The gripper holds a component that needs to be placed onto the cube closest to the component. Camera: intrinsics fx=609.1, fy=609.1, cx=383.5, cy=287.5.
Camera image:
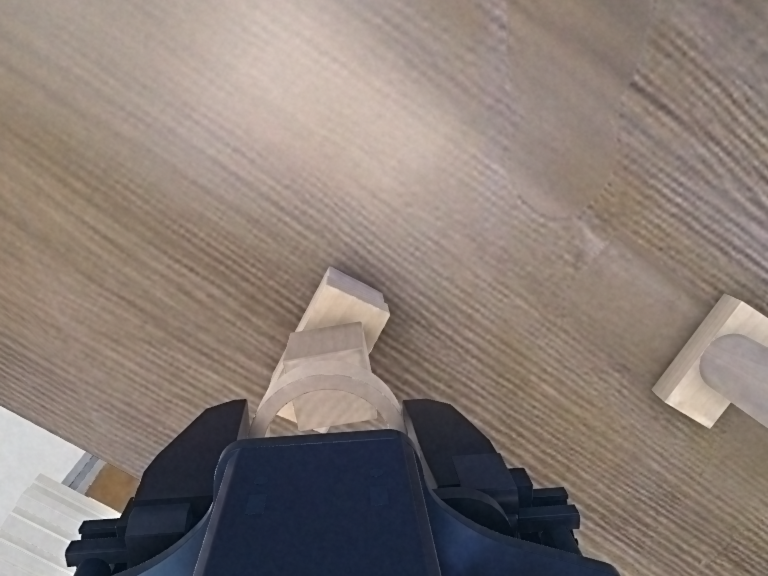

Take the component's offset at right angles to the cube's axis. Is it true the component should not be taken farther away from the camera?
No
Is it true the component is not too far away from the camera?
Yes
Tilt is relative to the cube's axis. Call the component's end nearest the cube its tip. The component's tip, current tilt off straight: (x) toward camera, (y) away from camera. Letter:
y
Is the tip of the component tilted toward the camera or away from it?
away
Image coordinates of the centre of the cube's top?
[330, 390]
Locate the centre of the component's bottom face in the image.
[330, 432]
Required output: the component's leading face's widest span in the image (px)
151 px
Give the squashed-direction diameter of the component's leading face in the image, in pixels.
142 px
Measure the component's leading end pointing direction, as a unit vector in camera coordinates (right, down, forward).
[-0.07, -0.11, 0.99]
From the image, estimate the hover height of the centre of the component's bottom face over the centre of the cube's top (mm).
48.6 mm
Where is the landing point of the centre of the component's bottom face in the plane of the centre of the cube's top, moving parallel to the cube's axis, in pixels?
[333, 366]
